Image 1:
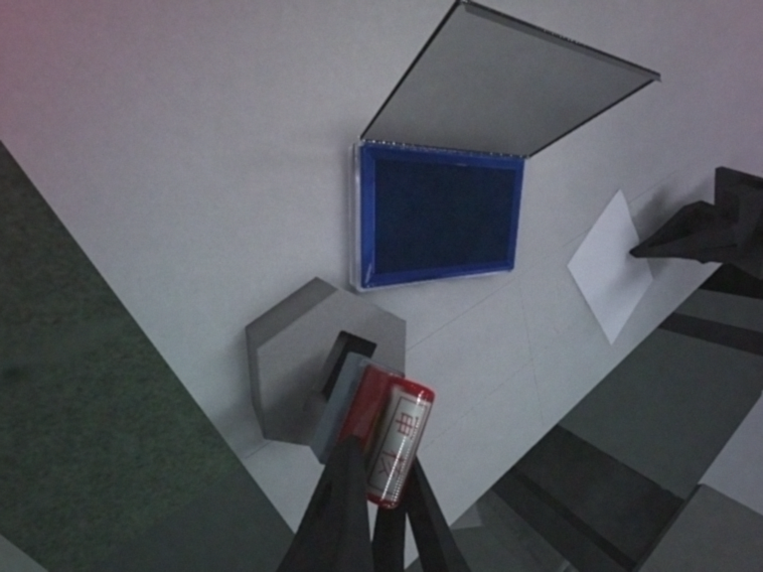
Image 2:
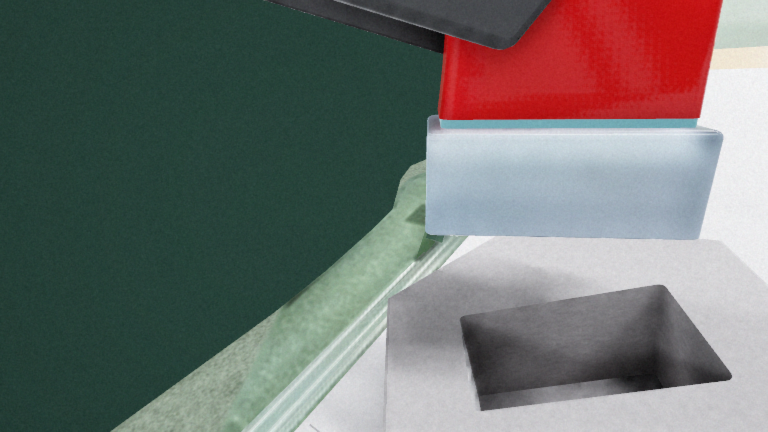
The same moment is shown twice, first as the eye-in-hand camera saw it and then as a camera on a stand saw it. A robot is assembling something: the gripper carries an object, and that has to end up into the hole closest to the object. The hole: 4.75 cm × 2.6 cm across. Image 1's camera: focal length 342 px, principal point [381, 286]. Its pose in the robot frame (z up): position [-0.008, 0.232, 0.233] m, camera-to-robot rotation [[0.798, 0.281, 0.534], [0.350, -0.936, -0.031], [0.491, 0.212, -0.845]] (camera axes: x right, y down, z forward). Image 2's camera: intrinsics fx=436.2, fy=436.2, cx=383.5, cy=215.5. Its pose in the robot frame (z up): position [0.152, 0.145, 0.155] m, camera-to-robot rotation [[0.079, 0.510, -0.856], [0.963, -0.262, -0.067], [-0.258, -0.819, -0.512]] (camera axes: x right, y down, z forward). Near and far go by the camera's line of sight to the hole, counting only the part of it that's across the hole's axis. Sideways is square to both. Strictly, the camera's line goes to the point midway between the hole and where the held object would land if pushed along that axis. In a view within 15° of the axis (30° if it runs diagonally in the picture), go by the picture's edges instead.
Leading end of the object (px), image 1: [352, 406]
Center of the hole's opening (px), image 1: [341, 375]
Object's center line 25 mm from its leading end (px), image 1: [372, 420]
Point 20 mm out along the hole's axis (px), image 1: [356, 393]
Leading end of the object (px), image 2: [542, 214]
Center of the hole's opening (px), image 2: [575, 343]
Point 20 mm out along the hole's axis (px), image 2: [571, 273]
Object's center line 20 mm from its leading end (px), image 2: [554, 108]
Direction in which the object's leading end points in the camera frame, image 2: [0.02, 0.94, 0.34]
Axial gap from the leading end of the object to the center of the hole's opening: 30.1 mm
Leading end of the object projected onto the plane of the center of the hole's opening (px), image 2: [552, 322]
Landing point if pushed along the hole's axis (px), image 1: [328, 377]
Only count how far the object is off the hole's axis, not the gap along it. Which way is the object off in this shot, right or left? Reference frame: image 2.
It's off to the left.
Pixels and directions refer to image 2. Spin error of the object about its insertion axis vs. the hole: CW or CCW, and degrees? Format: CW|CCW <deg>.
CW 2
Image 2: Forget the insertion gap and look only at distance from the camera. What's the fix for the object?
Move it toward the camera.
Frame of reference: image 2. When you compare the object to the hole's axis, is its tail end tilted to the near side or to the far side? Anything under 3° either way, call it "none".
Far side
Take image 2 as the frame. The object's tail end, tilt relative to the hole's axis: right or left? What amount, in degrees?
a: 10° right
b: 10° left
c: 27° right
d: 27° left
a
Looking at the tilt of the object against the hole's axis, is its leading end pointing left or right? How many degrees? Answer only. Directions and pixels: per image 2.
Left, 10°
